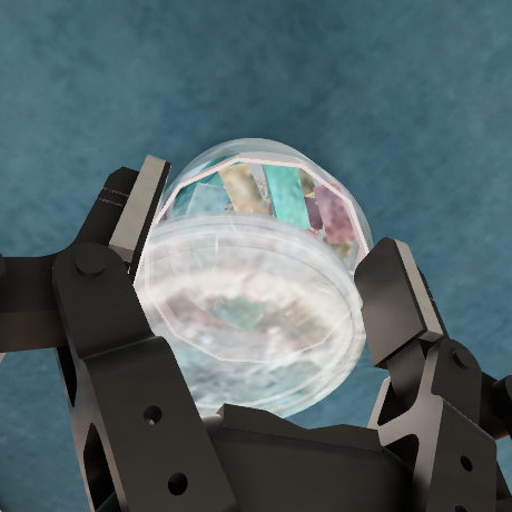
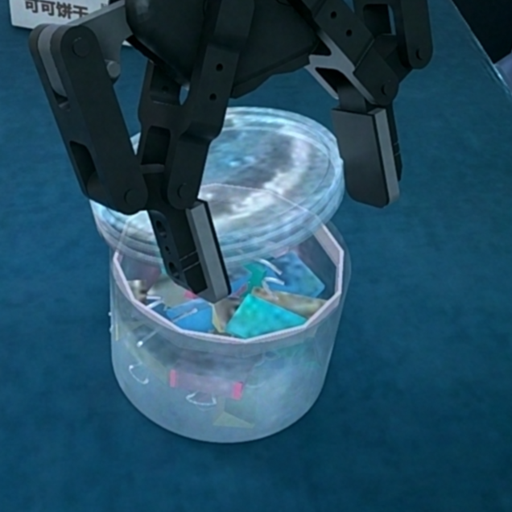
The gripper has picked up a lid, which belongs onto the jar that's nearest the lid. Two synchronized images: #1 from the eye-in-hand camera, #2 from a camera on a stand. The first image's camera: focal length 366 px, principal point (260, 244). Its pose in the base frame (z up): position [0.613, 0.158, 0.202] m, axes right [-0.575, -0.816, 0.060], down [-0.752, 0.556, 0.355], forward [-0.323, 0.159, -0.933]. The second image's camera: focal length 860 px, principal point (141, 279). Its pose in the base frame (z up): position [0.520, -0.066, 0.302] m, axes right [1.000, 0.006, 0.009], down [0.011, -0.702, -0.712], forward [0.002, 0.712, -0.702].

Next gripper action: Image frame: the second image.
Swing the lid's rear end 13° to the right and 5° nearer to the camera, pivoting on its leading end. Move the lid 7 mm to the right and 18 mm nearer to the camera. Then guide it straight on.

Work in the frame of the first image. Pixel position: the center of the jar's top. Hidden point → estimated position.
(257, 272)

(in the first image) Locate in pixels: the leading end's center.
(226, 326)

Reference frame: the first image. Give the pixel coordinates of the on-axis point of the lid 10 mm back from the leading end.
(226, 347)

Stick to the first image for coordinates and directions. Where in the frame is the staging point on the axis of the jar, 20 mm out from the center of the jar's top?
(260, 295)

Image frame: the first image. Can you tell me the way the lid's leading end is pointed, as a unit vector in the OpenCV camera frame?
[-0.08, -0.56, 0.82]

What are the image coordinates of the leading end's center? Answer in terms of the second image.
(216, 193)

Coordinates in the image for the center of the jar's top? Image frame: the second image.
(229, 255)

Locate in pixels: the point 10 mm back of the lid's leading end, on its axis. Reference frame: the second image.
(213, 172)

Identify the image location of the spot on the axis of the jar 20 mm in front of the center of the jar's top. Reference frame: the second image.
(233, 217)

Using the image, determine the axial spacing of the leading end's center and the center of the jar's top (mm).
16 mm

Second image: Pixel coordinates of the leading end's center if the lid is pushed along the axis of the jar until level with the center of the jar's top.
(214, 224)

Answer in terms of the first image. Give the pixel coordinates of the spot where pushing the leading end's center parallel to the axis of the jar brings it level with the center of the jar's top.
(227, 304)
